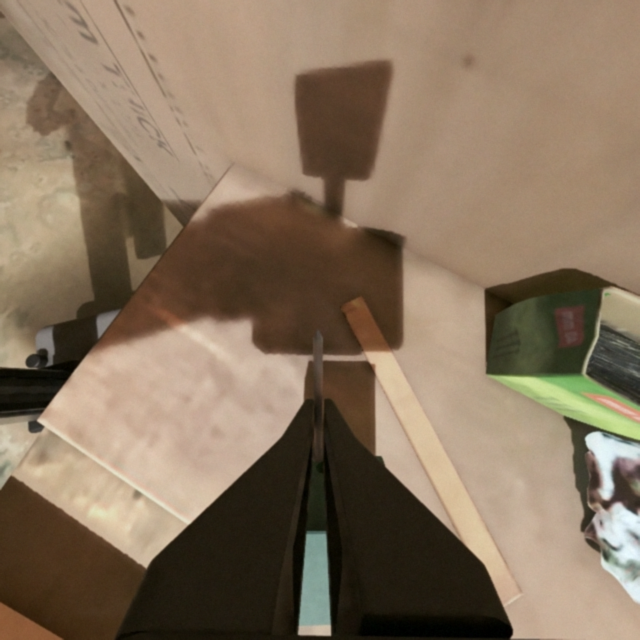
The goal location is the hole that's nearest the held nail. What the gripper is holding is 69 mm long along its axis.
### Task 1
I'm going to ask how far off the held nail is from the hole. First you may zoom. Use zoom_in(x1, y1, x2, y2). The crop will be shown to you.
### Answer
zoom_in(240, 360, 380, 500)
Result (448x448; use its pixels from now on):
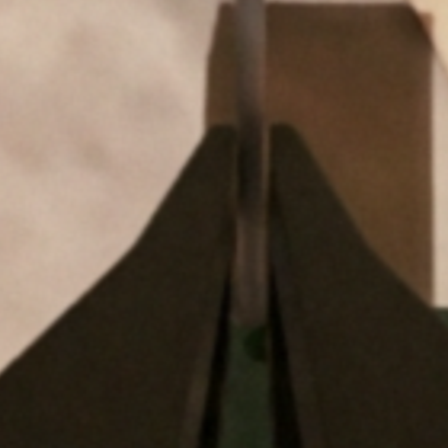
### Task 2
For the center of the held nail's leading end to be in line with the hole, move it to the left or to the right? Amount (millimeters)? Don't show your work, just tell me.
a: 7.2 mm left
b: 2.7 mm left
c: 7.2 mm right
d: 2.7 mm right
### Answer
d
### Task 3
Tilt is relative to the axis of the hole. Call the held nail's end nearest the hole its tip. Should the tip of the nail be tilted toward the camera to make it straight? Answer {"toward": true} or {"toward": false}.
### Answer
{"toward": true}
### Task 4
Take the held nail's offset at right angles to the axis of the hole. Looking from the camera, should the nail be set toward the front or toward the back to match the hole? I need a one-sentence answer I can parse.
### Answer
It should be set toward the back.
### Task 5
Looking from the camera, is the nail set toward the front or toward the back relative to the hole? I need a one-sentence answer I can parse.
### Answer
It is set toward the front.
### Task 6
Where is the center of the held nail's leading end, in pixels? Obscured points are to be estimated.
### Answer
[250, 304]
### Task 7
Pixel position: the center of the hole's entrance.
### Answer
[268, 345]
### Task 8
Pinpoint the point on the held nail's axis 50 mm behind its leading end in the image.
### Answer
[249, 39]
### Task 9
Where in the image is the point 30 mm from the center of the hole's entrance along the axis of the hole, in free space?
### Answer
[272, 165]
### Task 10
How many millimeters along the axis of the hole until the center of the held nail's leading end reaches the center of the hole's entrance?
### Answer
11.5 mm
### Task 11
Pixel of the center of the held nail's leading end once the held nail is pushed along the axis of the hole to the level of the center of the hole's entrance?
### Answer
[249, 373]
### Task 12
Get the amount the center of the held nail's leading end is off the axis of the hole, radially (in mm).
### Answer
6.3 mm
